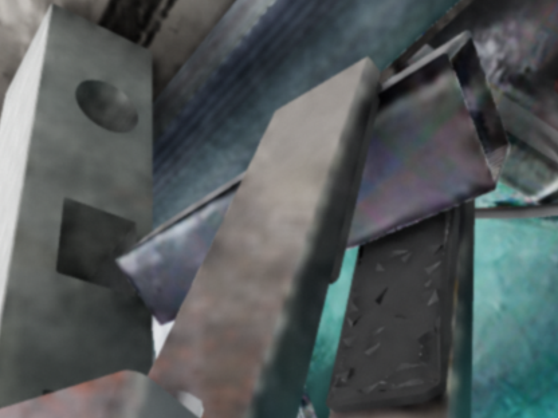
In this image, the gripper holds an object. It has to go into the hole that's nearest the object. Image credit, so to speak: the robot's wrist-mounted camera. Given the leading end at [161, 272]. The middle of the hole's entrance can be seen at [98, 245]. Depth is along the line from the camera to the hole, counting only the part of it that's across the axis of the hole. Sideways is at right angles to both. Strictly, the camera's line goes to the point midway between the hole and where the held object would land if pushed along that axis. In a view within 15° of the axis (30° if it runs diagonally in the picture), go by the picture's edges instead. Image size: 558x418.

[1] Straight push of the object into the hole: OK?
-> Not yet. Swing the object's rear end 14 degrees left, pivoting on its leading end. Roll it 39 degrees counterclockwise, as seen from its rear end. Move the object 18 mm left and 3 mm away from the camera. Then guide it straight in.
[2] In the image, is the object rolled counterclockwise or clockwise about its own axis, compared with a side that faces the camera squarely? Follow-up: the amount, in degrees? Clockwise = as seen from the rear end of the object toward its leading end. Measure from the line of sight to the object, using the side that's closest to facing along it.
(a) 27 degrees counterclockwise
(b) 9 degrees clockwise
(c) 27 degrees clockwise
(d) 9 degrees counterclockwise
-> d
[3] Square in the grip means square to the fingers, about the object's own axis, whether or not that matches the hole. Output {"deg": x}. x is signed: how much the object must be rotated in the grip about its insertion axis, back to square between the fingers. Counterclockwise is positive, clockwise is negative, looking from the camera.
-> {"deg": 21}
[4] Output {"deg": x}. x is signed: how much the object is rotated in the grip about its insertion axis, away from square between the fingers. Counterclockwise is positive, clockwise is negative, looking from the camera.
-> {"deg": -21}
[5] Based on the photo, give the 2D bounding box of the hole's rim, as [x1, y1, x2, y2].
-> [55, 196, 136, 296]
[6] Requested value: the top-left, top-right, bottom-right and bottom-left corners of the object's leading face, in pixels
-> [113, 260], [165, 221], [204, 283], [158, 328]
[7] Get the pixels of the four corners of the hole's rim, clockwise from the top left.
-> [64, 196], [136, 222], [135, 296], [55, 272]
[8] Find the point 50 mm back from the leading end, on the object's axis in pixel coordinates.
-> [307, 196]
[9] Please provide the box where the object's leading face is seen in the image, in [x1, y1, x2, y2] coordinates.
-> [113, 221, 204, 328]
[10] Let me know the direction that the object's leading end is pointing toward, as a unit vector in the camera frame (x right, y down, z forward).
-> [-0.69, 0.38, 0.62]
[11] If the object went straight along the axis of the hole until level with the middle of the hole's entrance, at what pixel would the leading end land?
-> [142, 292]
